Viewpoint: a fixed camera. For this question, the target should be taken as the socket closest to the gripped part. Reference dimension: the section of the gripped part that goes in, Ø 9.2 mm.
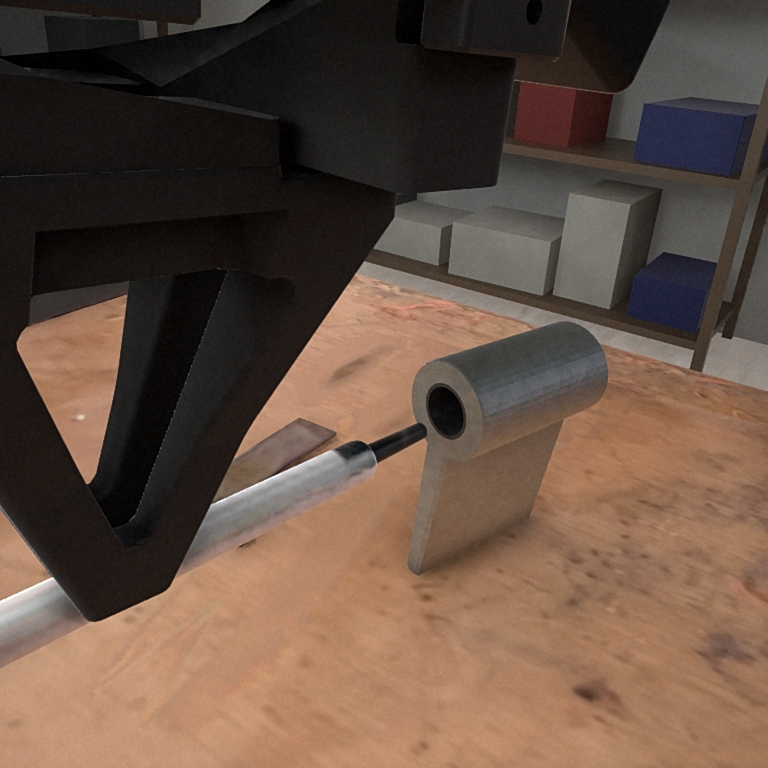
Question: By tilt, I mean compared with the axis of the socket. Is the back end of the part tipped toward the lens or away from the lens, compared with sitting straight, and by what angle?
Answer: Toward the lens, 3.4°
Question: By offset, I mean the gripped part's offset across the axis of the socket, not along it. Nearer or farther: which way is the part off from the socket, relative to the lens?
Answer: Farther
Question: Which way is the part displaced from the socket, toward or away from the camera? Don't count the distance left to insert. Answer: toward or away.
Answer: away
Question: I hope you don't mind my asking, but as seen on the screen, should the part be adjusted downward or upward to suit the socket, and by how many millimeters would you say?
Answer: Upward, 2.2 mm
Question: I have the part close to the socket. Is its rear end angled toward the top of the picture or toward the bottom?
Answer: Bottom
